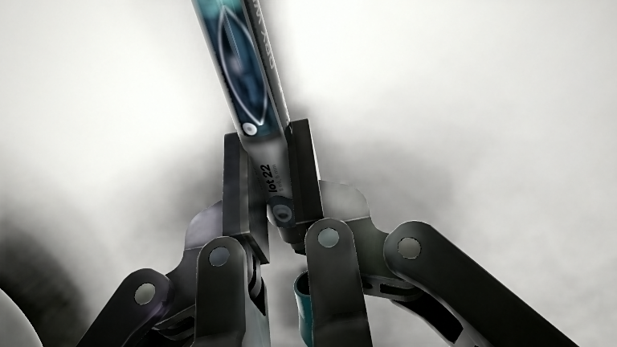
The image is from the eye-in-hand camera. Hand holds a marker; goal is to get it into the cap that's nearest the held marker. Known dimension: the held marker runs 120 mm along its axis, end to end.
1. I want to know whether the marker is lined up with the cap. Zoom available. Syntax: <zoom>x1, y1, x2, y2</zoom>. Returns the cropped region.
<zoom>210, 140, 390, 320</zoom>
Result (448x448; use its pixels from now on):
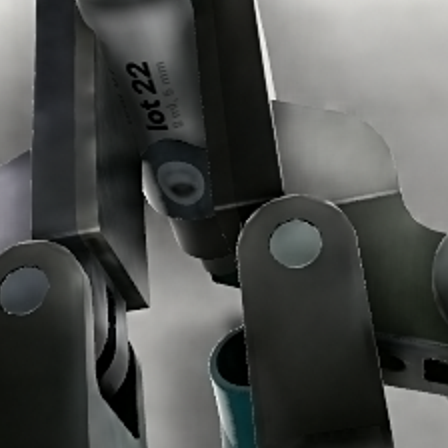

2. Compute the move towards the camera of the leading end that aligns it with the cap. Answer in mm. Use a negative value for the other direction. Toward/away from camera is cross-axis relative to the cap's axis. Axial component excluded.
2

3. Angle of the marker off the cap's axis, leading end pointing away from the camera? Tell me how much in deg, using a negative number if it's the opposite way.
12

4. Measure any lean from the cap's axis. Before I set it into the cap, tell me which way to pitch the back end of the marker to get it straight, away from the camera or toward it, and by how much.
Away from the camera by 12°
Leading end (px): (236, 281)
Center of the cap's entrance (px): (256, 354)
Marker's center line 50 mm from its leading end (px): (163, 39)
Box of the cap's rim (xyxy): [216, 325, 296, 386]
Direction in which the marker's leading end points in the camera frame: [0.18, 0.75, 0.64]
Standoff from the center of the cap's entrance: 14 mm
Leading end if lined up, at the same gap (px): (235, 291)
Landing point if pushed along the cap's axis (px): (256, 344)
